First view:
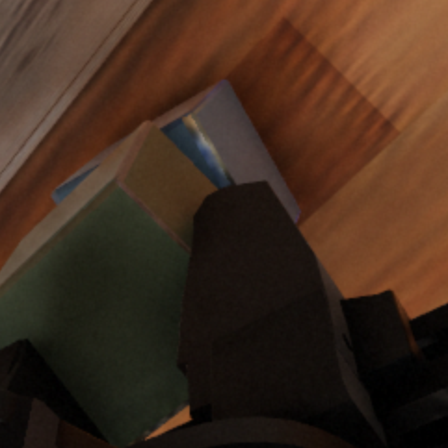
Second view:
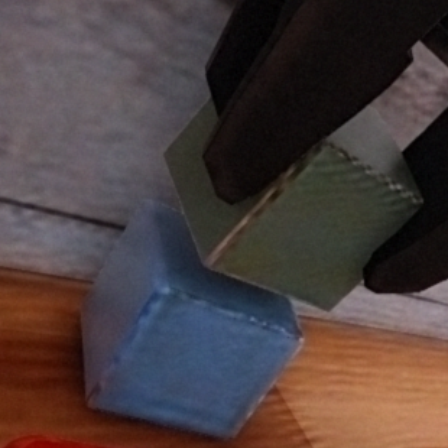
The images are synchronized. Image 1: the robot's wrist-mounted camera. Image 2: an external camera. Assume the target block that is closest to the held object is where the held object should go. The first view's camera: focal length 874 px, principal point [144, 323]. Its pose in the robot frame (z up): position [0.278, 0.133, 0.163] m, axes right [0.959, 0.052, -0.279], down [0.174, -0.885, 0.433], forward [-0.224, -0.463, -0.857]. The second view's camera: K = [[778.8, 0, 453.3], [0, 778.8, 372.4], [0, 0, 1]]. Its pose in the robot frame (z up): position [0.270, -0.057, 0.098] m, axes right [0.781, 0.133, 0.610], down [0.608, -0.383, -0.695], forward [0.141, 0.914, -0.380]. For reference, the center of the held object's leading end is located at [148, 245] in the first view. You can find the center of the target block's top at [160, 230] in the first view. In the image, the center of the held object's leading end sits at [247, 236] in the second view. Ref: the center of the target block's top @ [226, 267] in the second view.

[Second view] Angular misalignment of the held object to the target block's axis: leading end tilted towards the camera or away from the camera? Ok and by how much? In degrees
1 deg away
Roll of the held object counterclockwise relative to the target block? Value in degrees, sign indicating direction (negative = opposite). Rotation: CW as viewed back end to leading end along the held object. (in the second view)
12
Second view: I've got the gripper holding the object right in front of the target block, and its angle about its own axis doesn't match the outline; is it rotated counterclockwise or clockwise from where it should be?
It's rotated 12° counterclockwise from where it should be.
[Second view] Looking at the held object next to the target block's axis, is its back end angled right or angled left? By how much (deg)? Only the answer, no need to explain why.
8 deg right
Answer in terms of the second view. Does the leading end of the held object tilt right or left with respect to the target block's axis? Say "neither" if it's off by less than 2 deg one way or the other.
Left
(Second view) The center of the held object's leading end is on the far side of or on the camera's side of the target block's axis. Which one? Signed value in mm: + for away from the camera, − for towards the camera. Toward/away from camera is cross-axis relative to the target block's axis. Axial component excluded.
0
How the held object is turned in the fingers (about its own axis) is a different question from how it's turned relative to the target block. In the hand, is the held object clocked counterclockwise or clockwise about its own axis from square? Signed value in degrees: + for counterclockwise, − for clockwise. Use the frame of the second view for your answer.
12
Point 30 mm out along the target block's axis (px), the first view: [103, 304]
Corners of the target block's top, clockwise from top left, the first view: [45, 194], [189, 110], [280, 268], [135, 335]
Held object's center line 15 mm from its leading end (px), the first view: [134, 284]
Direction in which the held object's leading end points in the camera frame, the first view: [0.13, -0.45, 0.88]
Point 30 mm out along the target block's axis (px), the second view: [312, 138]
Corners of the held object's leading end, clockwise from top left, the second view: [158, 151], [281, 210], [329, 315], [203, 269]
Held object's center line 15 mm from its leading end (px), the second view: [299, 180]
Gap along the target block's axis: 8 mm
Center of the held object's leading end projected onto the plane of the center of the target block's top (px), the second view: [226, 266]
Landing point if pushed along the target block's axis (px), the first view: [160, 229]
